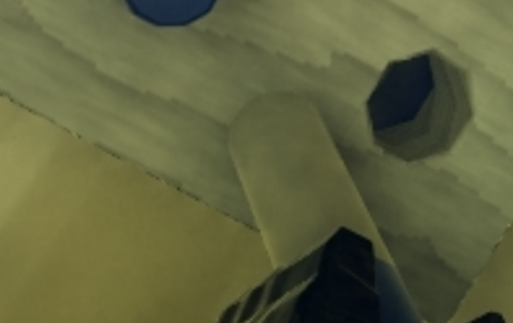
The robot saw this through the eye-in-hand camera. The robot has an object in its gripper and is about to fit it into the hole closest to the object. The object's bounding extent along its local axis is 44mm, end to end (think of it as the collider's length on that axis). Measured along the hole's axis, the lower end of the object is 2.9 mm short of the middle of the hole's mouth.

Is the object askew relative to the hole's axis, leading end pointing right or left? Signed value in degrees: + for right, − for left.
2
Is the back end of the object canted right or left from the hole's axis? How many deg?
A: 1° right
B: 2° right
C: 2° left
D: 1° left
C
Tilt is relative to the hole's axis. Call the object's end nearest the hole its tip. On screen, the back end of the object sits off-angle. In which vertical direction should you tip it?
Up
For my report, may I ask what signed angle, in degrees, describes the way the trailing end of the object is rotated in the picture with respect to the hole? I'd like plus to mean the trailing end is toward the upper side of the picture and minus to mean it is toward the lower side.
-13°
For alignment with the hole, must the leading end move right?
Yes
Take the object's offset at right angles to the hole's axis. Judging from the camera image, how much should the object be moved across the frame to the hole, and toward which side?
15 mm toward the right
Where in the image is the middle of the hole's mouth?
[421, 108]
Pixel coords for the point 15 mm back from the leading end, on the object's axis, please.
[313, 220]
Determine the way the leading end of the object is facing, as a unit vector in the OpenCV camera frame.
[-0.23, -0.42, 0.88]
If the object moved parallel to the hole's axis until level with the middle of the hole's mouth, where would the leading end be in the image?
[266, 123]
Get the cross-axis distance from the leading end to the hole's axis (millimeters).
15 mm
